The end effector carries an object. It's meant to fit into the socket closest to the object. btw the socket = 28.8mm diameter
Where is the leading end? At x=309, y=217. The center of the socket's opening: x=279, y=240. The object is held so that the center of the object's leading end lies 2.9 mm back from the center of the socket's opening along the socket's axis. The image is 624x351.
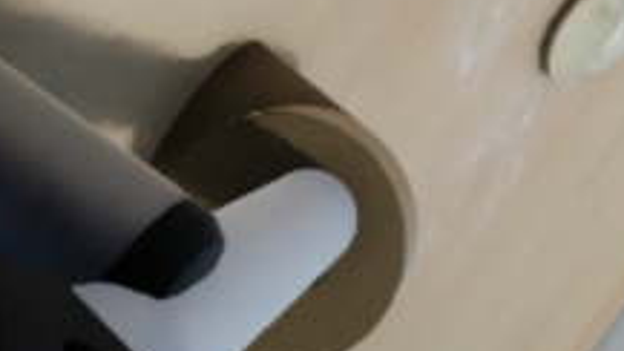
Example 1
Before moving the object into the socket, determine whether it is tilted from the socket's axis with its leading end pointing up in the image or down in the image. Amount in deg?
Down, 1 degree
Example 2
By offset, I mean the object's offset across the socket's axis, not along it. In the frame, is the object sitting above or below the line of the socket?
Above
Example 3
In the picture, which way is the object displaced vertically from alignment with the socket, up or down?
Up
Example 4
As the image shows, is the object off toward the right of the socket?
Yes
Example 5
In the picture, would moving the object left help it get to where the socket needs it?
Yes
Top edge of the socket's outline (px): x=279, y=184
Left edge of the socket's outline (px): x=224, y=239
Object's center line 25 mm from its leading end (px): x=286, y=233
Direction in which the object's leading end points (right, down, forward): [0.15, 0.01, 0.99]
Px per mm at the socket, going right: 3.8
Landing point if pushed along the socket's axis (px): x=312, y=215
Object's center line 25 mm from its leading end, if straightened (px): x=286, y=235
